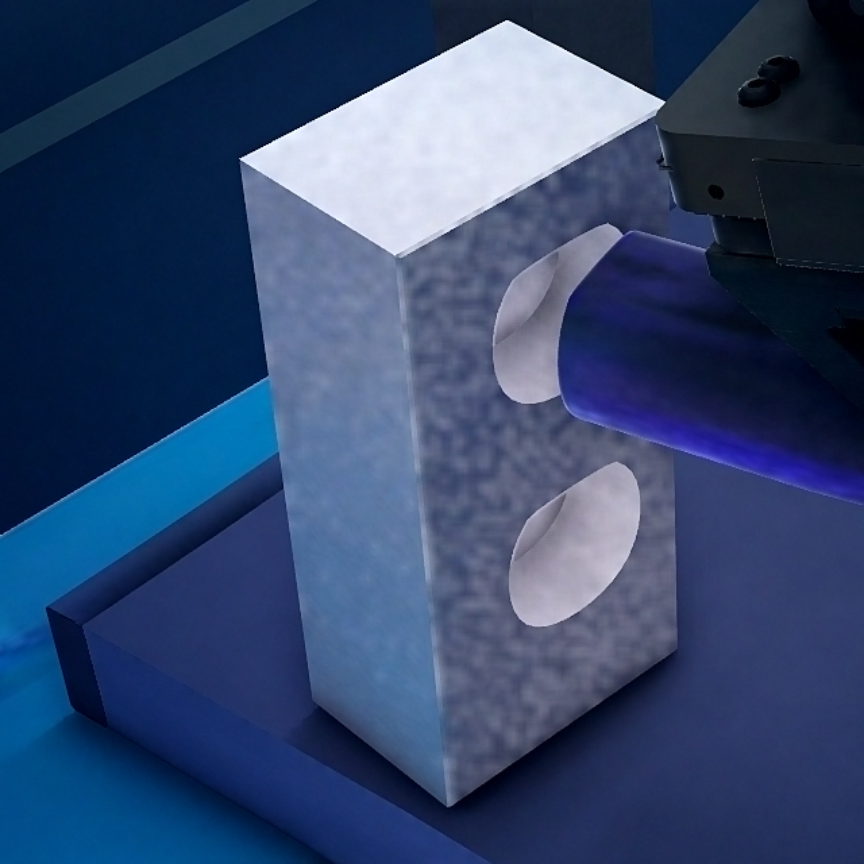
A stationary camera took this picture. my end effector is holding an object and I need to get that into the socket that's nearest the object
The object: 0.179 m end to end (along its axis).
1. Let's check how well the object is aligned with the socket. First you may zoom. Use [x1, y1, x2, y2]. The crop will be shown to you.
[340, 0, 850, 510]
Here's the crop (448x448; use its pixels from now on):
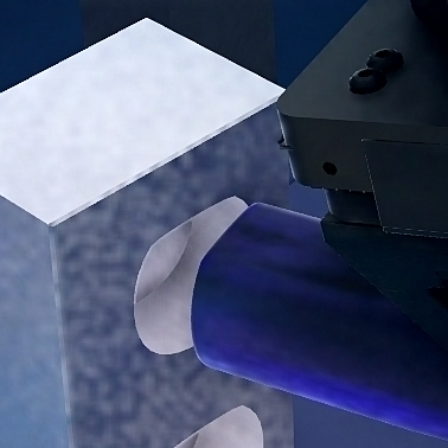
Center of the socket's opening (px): (196, 275)
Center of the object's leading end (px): (229, 283)
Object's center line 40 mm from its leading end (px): (413, 337)
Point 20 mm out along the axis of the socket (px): (267, 318)
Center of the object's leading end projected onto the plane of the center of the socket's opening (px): (208, 270)
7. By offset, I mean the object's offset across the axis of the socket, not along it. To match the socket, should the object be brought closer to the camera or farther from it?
Closer
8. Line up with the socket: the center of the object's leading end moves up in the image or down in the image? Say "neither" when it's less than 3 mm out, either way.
neither
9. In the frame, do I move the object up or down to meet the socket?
down
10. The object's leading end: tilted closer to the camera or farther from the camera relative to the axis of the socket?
Closer
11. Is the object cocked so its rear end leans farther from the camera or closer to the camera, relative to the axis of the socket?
Farther
